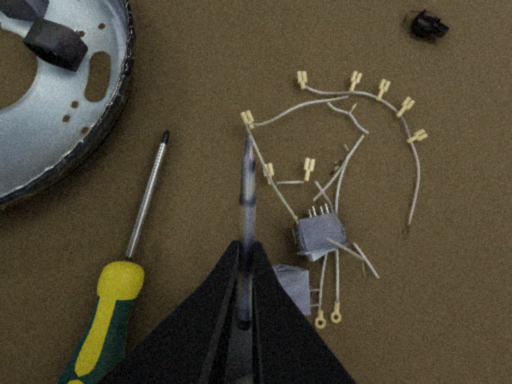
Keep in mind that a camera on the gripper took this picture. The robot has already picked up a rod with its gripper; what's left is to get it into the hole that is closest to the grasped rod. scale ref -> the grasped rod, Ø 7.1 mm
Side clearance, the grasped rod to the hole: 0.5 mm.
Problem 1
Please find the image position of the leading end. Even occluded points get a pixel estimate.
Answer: [245, 315]
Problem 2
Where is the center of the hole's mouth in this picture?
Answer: [243, 323]
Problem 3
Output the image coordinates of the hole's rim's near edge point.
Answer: [242, 330]
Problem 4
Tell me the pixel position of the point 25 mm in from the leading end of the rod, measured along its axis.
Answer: [245, 279]
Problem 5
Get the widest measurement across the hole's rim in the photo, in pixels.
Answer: 16
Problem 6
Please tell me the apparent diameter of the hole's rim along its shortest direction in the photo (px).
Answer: 14
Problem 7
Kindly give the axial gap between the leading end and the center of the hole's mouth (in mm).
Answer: 2.0
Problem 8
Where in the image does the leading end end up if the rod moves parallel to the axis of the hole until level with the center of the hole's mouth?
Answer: [244, 318]
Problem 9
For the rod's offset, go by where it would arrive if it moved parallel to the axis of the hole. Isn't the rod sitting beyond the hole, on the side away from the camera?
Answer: Yes
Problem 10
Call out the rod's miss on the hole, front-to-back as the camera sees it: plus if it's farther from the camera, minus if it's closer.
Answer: +2.7 mm
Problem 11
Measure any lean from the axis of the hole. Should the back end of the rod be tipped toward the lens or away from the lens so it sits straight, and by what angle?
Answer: Away from the lens, 2°
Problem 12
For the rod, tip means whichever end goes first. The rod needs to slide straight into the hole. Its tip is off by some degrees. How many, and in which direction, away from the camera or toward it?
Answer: 2 degrees, away from the camera.
